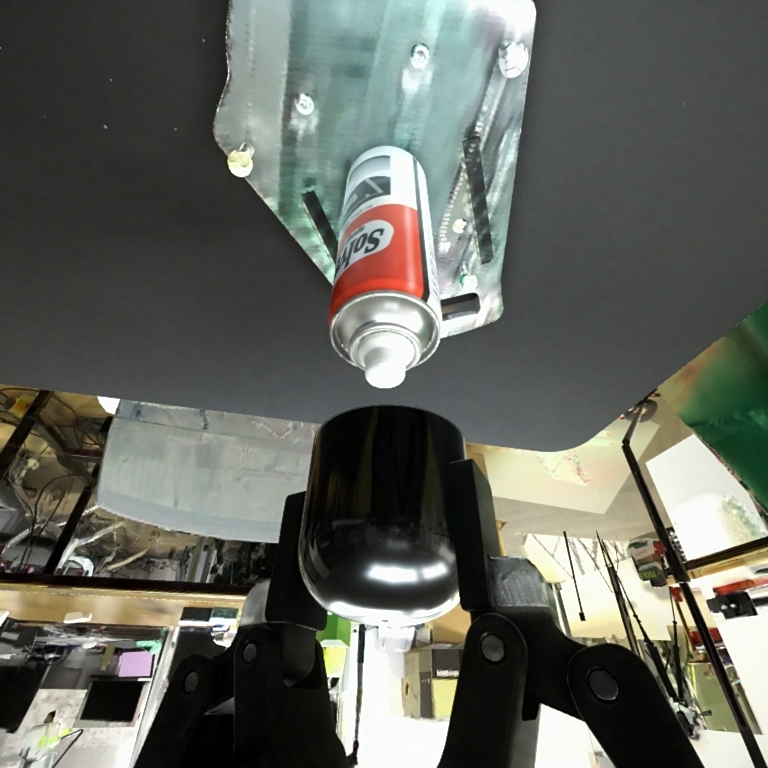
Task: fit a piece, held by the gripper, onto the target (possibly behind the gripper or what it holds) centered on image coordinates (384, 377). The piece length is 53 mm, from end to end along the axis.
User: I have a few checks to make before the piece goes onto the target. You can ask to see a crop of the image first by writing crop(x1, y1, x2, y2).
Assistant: crop(160, 200, 570, 610)
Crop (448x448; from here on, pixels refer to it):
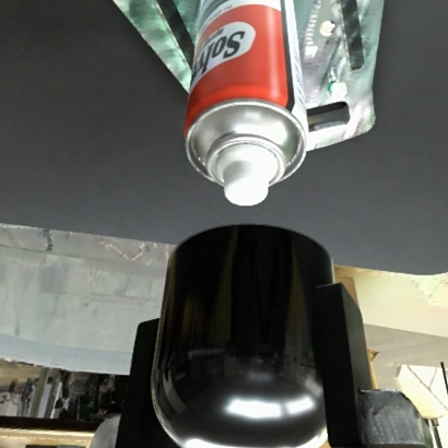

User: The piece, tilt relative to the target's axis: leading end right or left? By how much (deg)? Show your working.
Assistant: Leading end at [250, 271]
30 mm back along its center line: [248, 366]
If it were straight, that would be at [250, 366]
The difference has a component of 2.1 px left
At about 3.59 px/mm, that's 2.1 / 3.59 = 0.6 mm
Its rear end leans asin(0.6 / 30) = 1° that way, so its leading end points right
Answer: right, 1°

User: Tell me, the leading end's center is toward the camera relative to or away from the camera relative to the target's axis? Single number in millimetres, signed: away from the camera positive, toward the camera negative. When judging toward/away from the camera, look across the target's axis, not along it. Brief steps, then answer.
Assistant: Leading end at [250, 271], target at [245, 193]
Gap along the axis ≈ 35.7 mm
Pushed straight on, it lands at [250, 186]
Its miss has a component of 7.6 px toward the camera
Scale that way ≈ 1.68 px/mm
Offset = 7.6 / 1.68 = 4.5 mm
Answer: -4.5

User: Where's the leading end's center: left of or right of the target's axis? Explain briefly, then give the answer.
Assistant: Leading end at [250, 271], target at [245, 193]
Gap along the axis ≈ 35.7 mm
Pushed straight on, it lands at [250, 186]
Its miss has a component of 4.9 px right
Scale that way ≈ 2.65 px/mm
Offset = 4.9 / 2.65 = 1.8 mm
Answer: right

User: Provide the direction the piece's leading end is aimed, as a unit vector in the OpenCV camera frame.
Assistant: [0.03, -0.77, 0.63]

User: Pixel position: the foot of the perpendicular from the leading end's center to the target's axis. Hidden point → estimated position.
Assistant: [244, 277]
